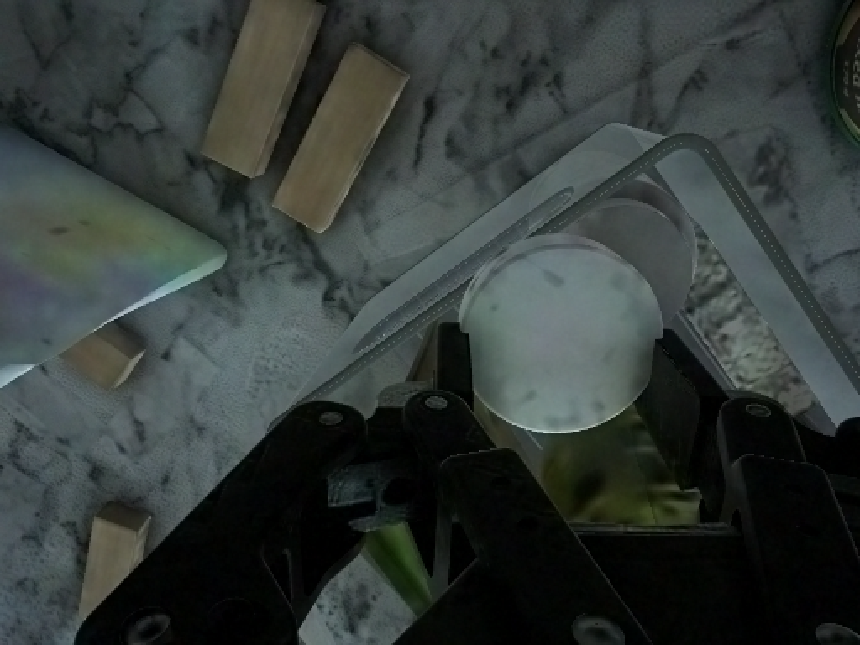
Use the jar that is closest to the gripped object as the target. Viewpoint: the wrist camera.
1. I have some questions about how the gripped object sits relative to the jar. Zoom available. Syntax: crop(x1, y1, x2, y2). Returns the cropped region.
crop(250, 100, 710, 560)
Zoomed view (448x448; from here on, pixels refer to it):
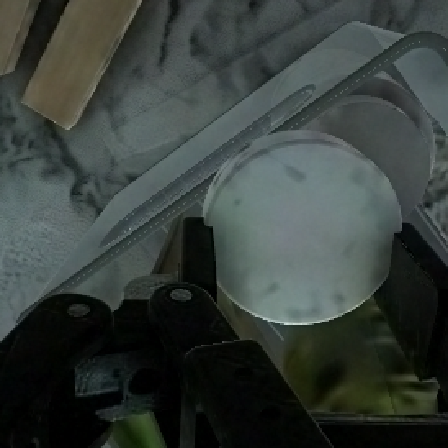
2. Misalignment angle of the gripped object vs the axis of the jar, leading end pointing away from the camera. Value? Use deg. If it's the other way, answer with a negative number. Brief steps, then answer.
If it were straight, the gripped object would be seen about 20° from end-on
It's seen about 20° from end-on
Its rear end leans 20 - 20 = 0°
Answer: 0
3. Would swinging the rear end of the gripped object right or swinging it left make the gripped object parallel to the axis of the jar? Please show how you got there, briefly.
Leading end at (293, 219)
10 mm back along its center line: (300, 232)
If it were straight, that would be at (295, 234)
The difference has a component of 5.4 px right
At about 4.2 px/mm, that's 5.4 / 4.2 = 1.3 mm
Its rear end leans asin(1.3 / 10) = 7° that way, so its leading end points left
Answer: left
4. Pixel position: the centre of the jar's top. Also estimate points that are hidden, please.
(359, 171)
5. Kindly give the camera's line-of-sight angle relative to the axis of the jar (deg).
18
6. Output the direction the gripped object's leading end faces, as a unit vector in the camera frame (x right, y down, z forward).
[0.01, -0.29, 0.96]
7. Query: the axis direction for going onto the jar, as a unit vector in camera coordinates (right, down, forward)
[0.13, -0.34, 0.93]
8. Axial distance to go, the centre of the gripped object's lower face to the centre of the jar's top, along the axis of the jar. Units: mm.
34.5 mm
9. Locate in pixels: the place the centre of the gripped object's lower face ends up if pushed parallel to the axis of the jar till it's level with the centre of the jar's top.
(289, 180)
